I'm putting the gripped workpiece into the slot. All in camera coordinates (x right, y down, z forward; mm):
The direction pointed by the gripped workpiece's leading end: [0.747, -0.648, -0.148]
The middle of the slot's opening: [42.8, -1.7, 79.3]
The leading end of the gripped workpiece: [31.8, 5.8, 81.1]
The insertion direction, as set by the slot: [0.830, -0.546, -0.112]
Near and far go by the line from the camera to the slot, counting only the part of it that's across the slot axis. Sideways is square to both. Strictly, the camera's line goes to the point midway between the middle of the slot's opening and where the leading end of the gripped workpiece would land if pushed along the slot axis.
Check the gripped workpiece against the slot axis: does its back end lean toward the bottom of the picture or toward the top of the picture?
down
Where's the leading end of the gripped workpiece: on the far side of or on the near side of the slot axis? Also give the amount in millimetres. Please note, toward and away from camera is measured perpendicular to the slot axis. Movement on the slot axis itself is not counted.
0.4 mm to the far side
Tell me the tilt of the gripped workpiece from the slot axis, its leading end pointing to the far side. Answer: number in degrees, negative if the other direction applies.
-4
